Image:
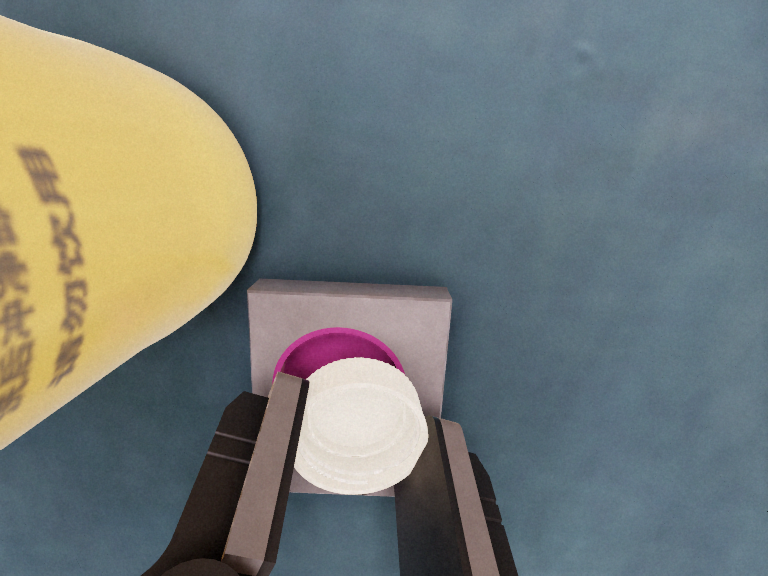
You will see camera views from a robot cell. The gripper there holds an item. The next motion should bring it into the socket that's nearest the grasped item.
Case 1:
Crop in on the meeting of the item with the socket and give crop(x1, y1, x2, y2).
crop(200, 210, 470, 480)
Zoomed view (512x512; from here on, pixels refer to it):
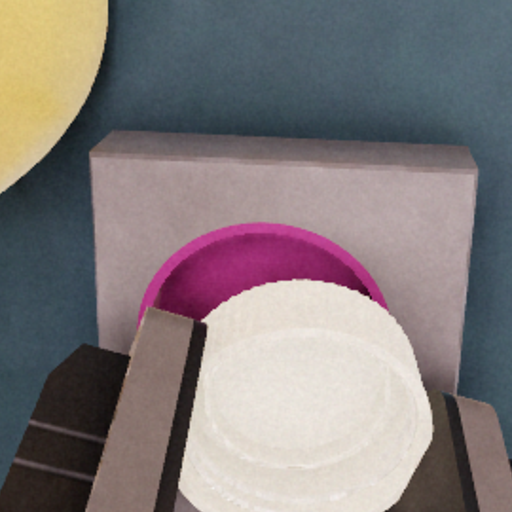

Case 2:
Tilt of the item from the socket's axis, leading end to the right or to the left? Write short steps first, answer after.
Leading end at (297, 377)
10 mm back along its center line: (299, 435)
If it were straight, that would be at (291, 428)
The difference has a component of 9.4 px to the right
At about 9.01 px/mm, that's 9.4 / 9.01 = 1.0 mm
Its back end leans asin(1.0 / 10) = 6° that way, so its leading end points to the left
Final answer: Left

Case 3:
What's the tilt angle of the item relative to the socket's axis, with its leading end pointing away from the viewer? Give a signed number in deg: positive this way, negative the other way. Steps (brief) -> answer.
Leading end at (297, 377)
10 mm back along its center line: (299, 435)
If it were straight, that would be at (291, 428)
The difference has a component of 7.0 px away from the viewer
At about 7.71 px/mm, that's 7.0 / 7.71 = 0.9 mm
Its back end leans asin(0.9 / 10) = 5° that way, so its leading end points toward the viewer
Final answer: -5

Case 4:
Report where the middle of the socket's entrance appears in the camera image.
(265, 341)

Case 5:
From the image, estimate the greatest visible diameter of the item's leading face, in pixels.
238 px

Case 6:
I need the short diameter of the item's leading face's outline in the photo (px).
191 px

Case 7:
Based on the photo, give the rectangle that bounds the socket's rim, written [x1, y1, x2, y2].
[148, 233, 382, 441]

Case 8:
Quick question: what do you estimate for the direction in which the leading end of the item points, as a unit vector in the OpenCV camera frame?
[-0.08, -0.39, 0.92]

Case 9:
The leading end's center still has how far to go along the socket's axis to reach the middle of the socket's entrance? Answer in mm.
7.3 mm

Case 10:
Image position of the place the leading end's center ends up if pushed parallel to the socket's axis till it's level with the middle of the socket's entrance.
(301, 345)

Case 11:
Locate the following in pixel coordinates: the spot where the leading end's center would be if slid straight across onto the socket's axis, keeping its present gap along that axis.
(258, 372)
